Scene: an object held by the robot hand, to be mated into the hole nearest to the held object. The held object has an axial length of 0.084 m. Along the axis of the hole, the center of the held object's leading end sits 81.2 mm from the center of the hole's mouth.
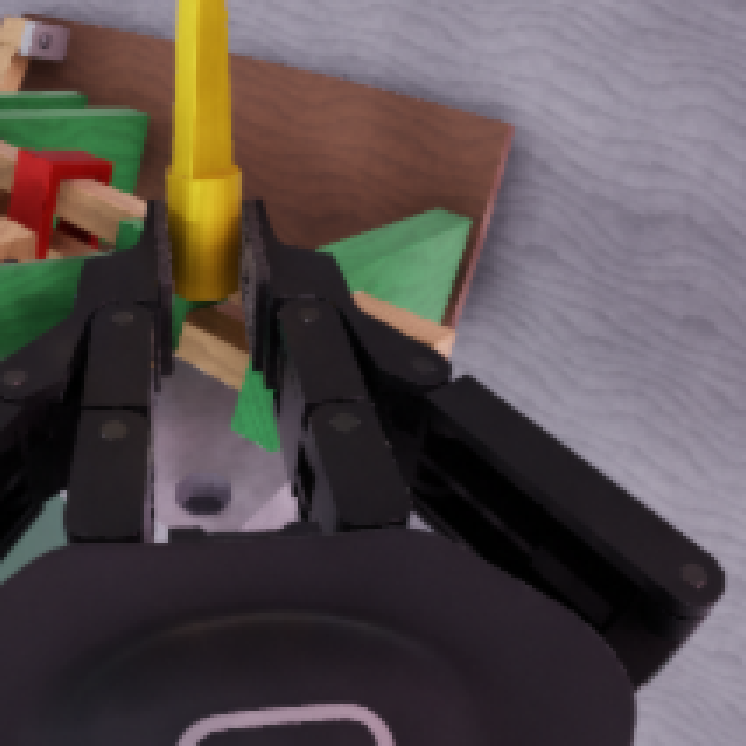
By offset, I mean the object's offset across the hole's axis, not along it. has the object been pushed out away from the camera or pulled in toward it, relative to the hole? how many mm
pulled in toward the camera, 3.3 mm
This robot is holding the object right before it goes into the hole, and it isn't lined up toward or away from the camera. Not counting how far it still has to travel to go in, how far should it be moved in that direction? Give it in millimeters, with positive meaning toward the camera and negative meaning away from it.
-3.3 mm
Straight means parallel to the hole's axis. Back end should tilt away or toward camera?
toward
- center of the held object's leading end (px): (203, 286)
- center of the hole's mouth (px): (203, 493)
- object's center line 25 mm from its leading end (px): (203, 182)
